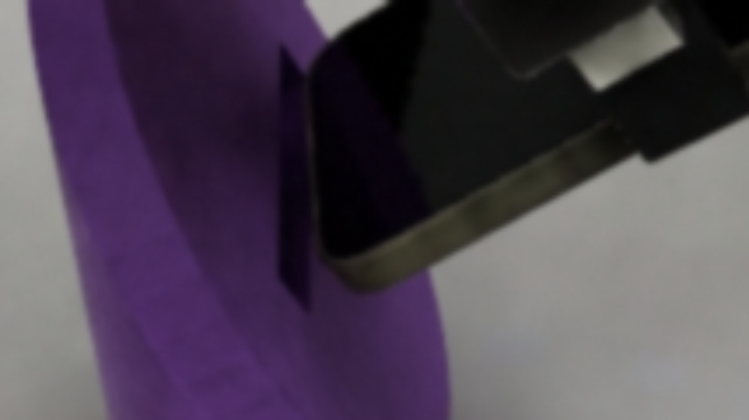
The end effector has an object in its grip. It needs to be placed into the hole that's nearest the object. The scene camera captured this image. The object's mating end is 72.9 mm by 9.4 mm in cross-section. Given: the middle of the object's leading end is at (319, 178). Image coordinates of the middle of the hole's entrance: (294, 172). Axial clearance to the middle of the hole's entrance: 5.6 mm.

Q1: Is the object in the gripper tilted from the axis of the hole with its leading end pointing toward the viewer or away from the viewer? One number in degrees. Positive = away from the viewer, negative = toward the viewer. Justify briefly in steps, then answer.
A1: If it were straight, the object would be seen about 72° from end-on
It's seen about 71° from end-on
Its back end leans 72 - 71 = 1° toward the viewer, so its leading end points away from the viewer
So: 1

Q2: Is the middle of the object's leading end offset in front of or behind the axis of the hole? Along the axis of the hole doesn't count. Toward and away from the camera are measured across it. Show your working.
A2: Leading end at (319, 178), hole at (294, 172)
Gap along the axis ≈ 5.6 mm
Pushed straight in, it lands at (295, 190)
Its miss has a component of 6.8 px toward the viewer
Scale that way ≈ 1.63 px/mm
Offset = 6.8 / 1.63 = 4.2 mm
So: In front

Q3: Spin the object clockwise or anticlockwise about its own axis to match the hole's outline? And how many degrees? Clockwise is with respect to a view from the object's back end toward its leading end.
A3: 1° clockwise

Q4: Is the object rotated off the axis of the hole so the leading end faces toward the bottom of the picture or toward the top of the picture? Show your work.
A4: Leading end at (319, 178)
30 mm back along its center line: (449, 104)
If it were straight, that would be at (455, 114)
The difference has a component of 12.1 px toward the top of the picture
At about 5.31 px/mm, that's 12.1 / 5.31 = 2.3 mm
Its back end leans asin(2.3 / 30) = 4° that way, so its leading end points toward the bottom of the picture
So: Down
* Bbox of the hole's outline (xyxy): [277, 40, 310, 318]
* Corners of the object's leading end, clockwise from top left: (299, 72), (325, 102), (341, 294), (313, 263)
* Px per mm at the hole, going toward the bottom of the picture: 5.1
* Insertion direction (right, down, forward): [-0.87, 0.35, 0.34]
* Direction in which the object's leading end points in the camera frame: [-0.83, 0.42, 0.36]
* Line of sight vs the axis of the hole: 71°
